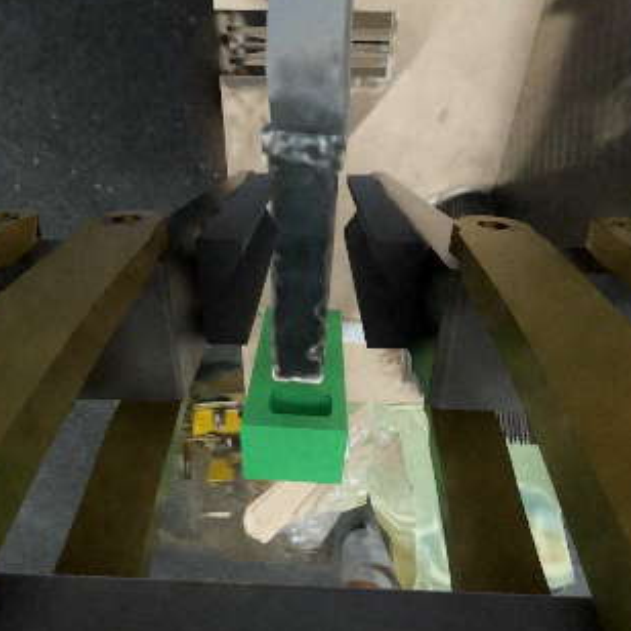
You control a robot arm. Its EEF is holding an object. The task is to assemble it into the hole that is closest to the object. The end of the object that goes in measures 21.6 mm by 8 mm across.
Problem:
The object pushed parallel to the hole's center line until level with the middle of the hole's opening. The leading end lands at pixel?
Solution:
[297, 396]

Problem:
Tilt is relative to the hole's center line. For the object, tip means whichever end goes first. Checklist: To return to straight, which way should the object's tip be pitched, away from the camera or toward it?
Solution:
The tip should be pitched 2° toward the camera.

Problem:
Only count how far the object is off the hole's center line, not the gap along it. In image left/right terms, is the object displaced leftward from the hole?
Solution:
Yes

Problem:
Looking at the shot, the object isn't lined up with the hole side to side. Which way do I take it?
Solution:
Right

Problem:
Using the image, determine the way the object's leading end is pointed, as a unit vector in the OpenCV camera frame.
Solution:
[-0.02, 0.85, 0.53]

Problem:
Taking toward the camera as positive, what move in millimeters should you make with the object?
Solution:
3.4 mm

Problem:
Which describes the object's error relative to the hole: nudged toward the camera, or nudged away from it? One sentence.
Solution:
It's nudged away from the camera.

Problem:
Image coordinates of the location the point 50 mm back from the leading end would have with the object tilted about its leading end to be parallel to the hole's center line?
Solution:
[301, 276]

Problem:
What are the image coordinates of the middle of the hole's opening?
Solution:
[300, 402]
